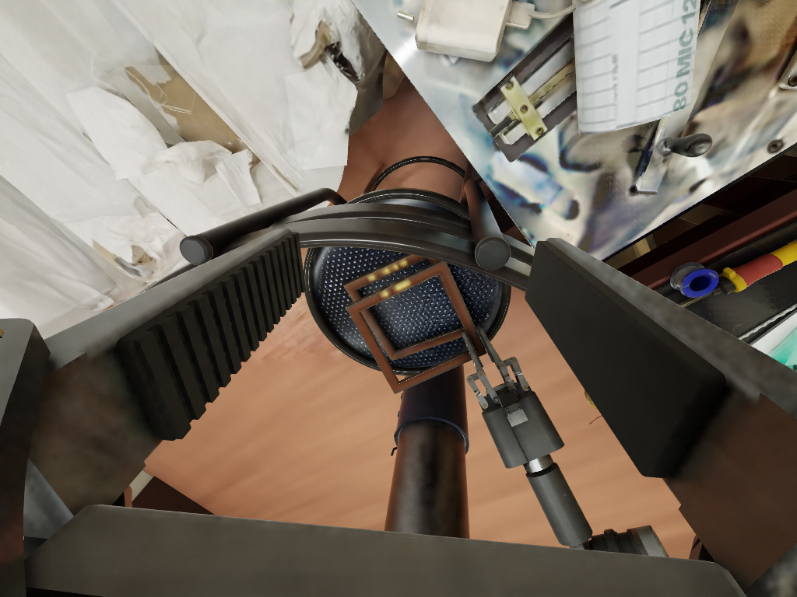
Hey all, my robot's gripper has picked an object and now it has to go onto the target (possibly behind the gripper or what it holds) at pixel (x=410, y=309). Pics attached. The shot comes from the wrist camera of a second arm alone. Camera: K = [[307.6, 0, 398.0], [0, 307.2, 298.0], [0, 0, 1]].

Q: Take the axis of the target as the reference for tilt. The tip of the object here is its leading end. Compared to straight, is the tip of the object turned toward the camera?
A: No

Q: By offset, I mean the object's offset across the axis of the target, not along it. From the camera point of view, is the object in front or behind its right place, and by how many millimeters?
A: Behind, 13.5 mm

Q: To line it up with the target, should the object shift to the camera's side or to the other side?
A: the camera's side

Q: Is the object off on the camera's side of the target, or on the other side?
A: the other side

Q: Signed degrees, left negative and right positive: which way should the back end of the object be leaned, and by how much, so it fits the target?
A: -8°

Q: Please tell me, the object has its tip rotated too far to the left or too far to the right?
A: Too far to the left.

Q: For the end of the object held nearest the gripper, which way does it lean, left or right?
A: right

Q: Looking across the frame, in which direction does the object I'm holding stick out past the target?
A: To the right.

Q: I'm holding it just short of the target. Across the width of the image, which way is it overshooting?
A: To the right.

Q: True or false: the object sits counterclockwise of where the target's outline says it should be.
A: False.

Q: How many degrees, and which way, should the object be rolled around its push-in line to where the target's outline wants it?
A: 2° counterclockwise.

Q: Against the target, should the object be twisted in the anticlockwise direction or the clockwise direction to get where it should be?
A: anticlockwise
